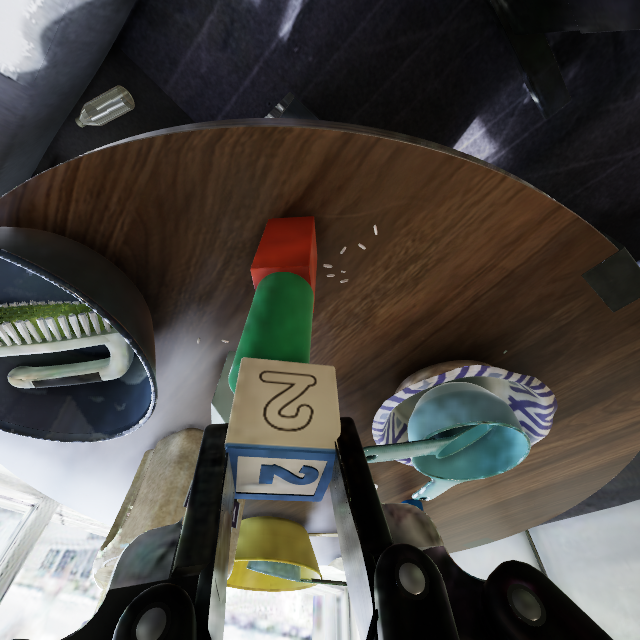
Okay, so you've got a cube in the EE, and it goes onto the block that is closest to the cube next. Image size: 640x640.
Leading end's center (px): [284, 389]
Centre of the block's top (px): [267, 387]
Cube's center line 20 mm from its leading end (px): [281, 441]
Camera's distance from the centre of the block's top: 12.4 cm
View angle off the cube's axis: 52°
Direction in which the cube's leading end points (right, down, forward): [-0.04, -0.64, 0.77]
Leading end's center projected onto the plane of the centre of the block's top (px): [284, 384]
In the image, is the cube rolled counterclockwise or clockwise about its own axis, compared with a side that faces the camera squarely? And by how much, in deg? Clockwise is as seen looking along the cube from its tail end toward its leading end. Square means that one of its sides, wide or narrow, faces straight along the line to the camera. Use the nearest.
5° clockwise
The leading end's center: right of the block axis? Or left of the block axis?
Right
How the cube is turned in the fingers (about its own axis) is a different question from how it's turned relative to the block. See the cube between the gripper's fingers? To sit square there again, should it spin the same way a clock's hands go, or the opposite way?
It should spin the opposite way to a clock's hands, by 6°.
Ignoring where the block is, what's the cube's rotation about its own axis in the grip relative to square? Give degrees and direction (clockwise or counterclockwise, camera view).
6° clockwise
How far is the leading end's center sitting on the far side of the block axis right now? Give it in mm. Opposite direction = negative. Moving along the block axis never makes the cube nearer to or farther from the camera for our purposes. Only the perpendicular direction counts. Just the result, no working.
-3
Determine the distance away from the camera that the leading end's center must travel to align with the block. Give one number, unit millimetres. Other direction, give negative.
3
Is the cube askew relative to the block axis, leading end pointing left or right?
Left
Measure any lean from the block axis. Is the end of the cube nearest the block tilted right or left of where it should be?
left
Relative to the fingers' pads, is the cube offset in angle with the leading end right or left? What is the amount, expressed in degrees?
5° right
